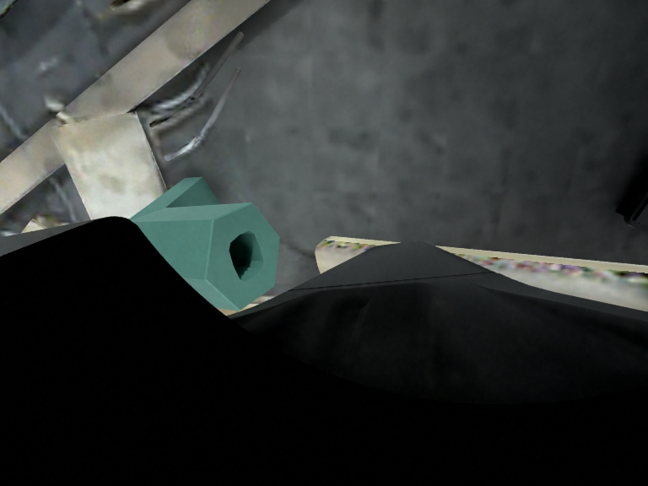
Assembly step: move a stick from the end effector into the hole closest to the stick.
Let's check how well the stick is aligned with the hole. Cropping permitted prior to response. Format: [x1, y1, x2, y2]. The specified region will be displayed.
[200, 160, 360, 320]
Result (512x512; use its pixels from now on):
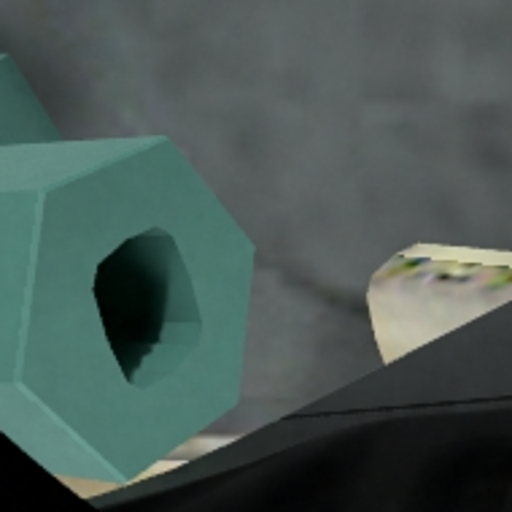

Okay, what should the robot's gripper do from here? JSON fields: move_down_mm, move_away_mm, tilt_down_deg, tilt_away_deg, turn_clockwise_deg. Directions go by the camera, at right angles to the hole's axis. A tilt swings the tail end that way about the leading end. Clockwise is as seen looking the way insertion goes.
{"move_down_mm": 0.5, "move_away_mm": -7.8, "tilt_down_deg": -4, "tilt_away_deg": 8, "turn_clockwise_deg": 0}
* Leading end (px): [398, 311]
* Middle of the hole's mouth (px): [150, 307]
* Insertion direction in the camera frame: [-0.83, -0.01, 0.56]
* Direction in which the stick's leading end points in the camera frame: [-0.73, -0.08, 0.68]
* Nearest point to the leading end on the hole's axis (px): [343, 315]
